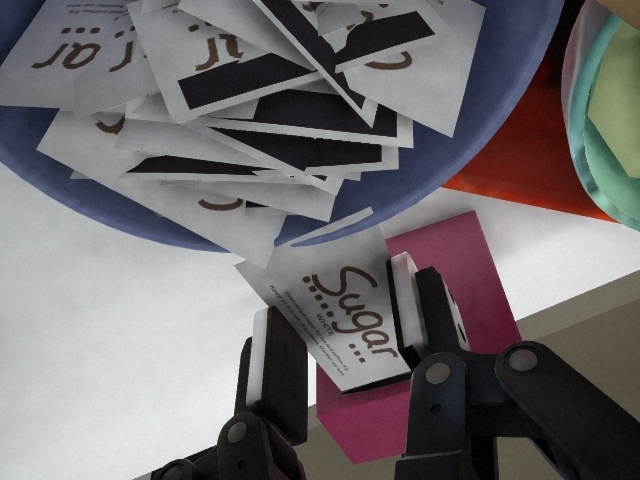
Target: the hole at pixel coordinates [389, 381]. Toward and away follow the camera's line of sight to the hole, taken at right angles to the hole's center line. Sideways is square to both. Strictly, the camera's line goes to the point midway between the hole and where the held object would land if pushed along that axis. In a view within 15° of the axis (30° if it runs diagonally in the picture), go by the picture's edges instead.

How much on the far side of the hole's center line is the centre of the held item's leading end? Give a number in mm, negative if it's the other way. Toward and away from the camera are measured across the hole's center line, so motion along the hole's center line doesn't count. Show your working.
Leading end at [387, 377], hole at [389, 381]
Gap along the axis ≈ 10.8 mm
Pushed straight in, it lands at [397, 395]
Its miss has a component of 16.1 px to the near side
Scale that way ≈ 2.35 px/mm
Offset = 16.1 / 2.35 = 6.9 mm
Final answer: -6.9
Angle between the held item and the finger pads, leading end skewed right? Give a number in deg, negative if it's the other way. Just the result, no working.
-2
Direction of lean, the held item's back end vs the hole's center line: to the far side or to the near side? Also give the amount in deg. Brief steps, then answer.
Leading end at [387, 377]
50 mm back along its center line: [322, 272]
If it were straight, that would be at [328, 278]
The difference has a component of 8.1 px to the far side
At about 2.23 px/mm, that's 8.1 / 2.23 = 3.6 mm
Its back end leans asin(3.6 / 50) = 4° that way, so its leading end points to the near side
Final answer: far side, 4°
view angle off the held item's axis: 43°
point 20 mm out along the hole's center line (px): [369, 347]
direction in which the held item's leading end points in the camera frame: [0.44, 0.73, 0.53]
